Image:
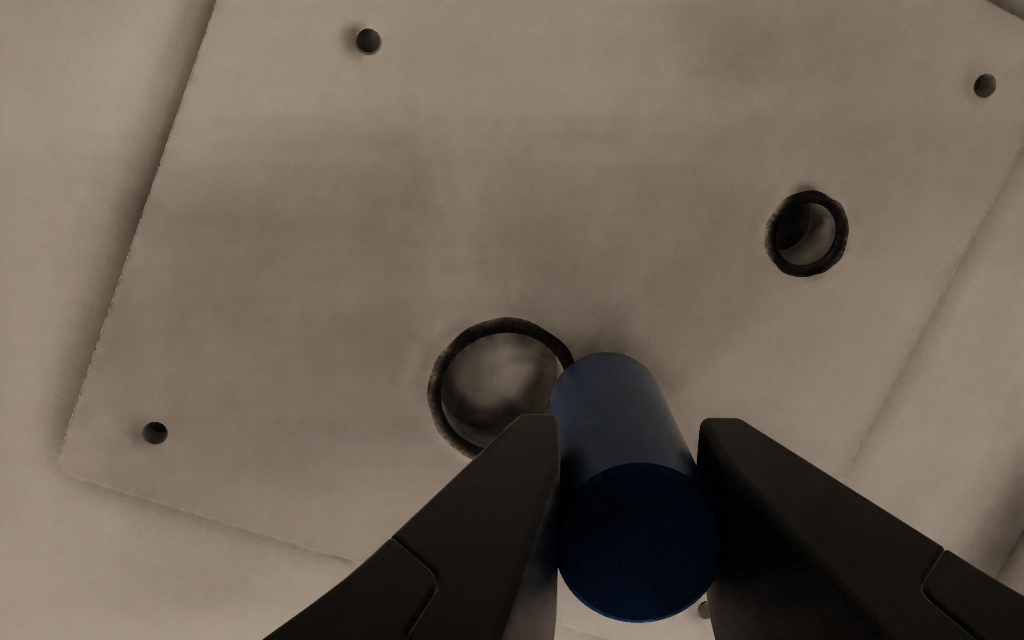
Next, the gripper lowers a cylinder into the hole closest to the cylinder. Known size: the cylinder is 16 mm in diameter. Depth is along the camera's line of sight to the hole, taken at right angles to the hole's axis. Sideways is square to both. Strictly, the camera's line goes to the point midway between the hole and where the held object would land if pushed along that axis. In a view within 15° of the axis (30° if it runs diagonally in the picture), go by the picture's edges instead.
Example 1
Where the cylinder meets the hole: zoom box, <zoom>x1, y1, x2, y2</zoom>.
<zoom>330, 120, 850, 640</zoom>
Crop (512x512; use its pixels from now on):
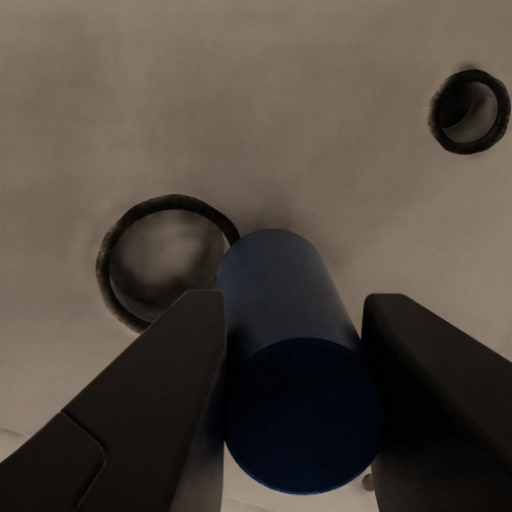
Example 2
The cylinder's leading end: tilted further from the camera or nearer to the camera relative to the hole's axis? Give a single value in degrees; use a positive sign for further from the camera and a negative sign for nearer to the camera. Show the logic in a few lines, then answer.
Leading end at [271, 282]
30 mm back along its center line: [288, 351]
If it were straight, that would be at [331, 380]
The difference has a component of 41.4 px nearer to the camera
At about 7.66 px/mm, that's 41.4 / 7.66 = 5.4 mm
Its back end leans asin(5.4 / 30) = 10° that way, so its leading end points further from the camera
So: 10
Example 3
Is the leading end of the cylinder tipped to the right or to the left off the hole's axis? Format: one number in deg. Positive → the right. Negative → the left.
6
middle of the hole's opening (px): [171, 269]
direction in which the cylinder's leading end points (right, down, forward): [0.03, -0.18, 0.98]
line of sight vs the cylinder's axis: 16°
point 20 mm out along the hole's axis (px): [192, 325]
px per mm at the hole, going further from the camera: 6.3
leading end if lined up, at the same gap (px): [178, 287]
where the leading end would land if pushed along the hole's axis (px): [260, 264]
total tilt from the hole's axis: 12°
